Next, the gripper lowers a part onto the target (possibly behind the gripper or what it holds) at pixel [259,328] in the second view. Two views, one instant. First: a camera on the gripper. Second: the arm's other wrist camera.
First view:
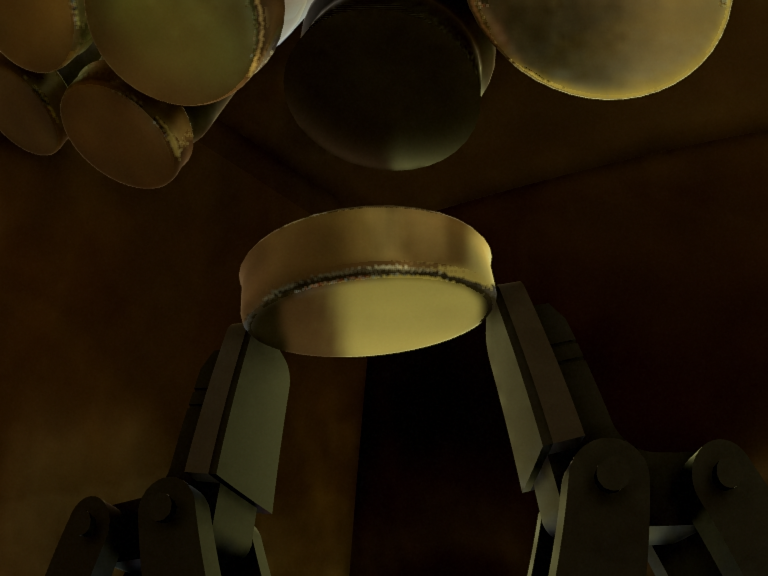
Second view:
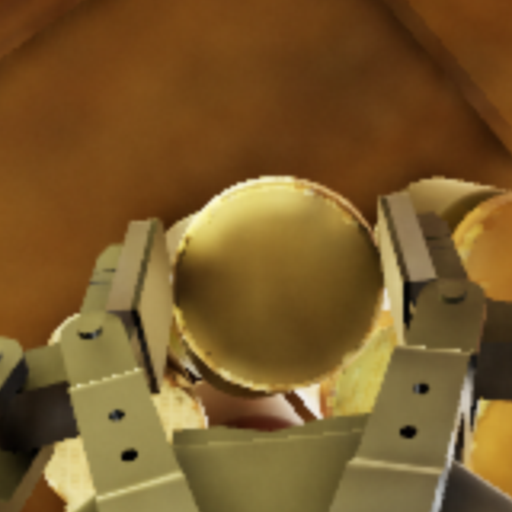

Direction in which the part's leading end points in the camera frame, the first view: [-0.10, -0.91, 0.40]
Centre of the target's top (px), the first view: (378, 101)

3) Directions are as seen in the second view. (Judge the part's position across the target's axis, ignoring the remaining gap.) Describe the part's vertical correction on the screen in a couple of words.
Move it down

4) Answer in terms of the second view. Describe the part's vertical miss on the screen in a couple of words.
Too far up
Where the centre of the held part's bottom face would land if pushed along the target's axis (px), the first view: (392, 167)
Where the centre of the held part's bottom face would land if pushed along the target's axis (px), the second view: (250, 258)

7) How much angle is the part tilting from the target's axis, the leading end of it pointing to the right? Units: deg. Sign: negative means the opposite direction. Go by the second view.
16

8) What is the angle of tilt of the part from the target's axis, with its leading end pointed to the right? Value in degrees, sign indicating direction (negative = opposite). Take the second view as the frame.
16
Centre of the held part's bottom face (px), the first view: (366, 278)
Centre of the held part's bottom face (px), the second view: (278, 282)

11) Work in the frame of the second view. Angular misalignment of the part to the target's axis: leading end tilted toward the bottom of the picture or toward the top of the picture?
Down

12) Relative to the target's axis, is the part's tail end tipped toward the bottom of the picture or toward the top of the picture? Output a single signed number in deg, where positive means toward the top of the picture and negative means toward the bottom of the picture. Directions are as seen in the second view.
4
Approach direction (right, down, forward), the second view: [-0.22, -0.03, 0.98]
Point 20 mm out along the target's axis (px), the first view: (357, 162)
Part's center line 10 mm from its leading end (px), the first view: (370, 324)
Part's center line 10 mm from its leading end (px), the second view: (277, 288)
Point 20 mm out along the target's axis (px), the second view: (276, 347)
